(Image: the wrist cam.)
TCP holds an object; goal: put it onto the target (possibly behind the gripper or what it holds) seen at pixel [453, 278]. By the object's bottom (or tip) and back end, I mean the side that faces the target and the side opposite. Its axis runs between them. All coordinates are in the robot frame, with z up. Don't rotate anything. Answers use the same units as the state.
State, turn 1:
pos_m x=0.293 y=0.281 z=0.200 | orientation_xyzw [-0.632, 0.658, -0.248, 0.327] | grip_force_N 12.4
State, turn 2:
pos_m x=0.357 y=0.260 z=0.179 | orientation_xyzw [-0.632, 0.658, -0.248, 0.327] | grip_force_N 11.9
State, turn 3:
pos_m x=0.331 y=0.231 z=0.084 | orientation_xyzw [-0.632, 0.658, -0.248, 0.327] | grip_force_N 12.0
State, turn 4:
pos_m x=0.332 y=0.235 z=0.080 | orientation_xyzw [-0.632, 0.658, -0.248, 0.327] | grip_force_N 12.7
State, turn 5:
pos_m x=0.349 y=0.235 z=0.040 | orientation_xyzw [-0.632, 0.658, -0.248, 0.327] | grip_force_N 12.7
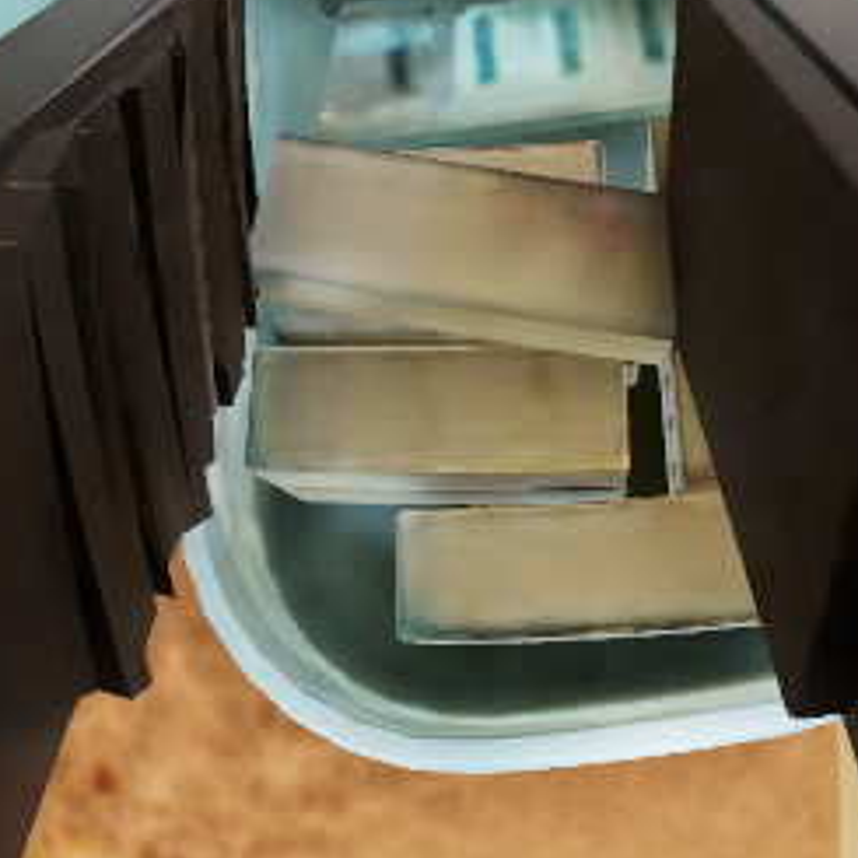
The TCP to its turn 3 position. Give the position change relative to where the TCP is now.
x=-0.018 y=-0.004 z=0.044
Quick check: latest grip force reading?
12.7 N
